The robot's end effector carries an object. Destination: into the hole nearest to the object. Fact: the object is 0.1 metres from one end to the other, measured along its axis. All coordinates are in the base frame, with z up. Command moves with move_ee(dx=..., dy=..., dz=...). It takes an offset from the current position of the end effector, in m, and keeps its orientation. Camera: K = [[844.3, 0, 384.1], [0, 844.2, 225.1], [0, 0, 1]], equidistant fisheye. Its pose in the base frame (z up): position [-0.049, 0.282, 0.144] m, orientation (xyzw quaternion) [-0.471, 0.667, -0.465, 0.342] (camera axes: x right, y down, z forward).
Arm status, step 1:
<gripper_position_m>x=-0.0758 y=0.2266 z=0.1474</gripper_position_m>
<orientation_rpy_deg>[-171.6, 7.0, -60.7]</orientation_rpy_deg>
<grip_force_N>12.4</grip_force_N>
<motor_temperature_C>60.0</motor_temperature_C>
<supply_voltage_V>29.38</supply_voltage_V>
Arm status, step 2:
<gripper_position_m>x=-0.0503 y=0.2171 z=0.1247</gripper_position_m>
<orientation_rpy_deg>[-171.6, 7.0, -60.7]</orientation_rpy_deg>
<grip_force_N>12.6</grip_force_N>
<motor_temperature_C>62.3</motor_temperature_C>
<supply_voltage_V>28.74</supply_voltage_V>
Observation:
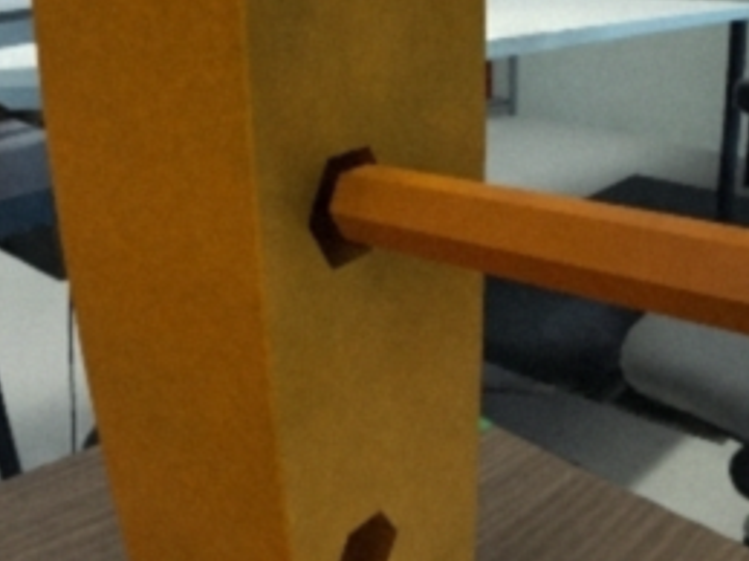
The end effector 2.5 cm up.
move_ee(dx=0.0000, dy=0.0000, dz=0.0250)
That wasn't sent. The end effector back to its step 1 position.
move_ee(dx=-0.0255, dy=0.0095, dz=0.0227)
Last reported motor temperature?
62.3 C
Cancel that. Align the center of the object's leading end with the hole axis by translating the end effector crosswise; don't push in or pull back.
move_ee(dx=0.0020, dy=-0.0032, dz=-0.0024)
